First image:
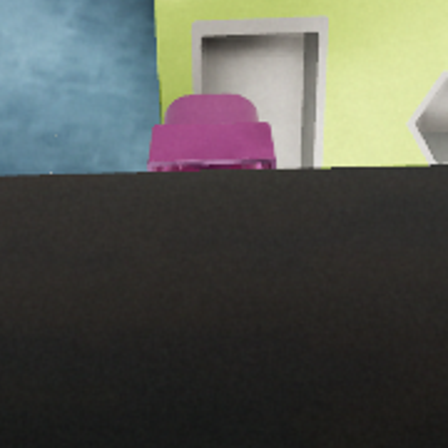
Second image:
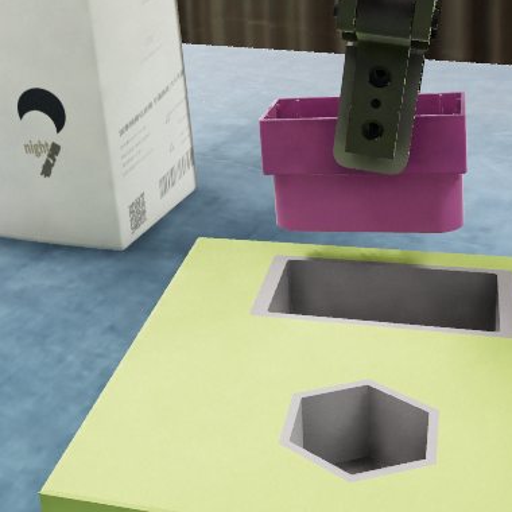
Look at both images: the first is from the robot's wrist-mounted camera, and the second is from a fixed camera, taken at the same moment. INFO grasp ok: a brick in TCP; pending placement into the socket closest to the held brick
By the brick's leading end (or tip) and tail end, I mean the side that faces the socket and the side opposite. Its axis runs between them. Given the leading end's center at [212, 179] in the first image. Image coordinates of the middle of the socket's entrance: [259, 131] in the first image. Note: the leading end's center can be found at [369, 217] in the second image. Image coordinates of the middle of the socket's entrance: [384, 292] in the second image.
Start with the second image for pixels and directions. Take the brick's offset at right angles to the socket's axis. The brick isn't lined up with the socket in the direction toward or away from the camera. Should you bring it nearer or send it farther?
Nearer
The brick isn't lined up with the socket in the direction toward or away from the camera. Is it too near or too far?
Too far
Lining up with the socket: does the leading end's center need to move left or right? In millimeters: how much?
right, 4.5 mm
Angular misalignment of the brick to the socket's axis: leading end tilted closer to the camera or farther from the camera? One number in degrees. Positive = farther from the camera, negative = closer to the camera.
-4
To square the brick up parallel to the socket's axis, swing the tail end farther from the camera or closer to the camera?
closer
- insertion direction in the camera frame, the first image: [-0.09, -0.36, 0.93]
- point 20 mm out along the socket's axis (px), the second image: [383, 234]
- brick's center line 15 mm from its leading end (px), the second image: [366, 174]
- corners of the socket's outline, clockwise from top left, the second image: [287, 259], [497, 273], [500, 332], [266, 312]
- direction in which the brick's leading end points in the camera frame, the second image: [0.11, 0.97, 0.23]
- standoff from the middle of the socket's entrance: 18.1 mm
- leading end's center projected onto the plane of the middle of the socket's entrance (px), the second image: [369, 267]
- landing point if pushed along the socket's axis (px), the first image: [208, 150]
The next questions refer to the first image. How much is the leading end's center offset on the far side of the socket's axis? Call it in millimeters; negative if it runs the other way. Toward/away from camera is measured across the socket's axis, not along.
2.9
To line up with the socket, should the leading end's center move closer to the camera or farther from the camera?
closer
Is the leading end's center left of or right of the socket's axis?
left
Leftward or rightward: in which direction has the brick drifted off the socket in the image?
Leftward
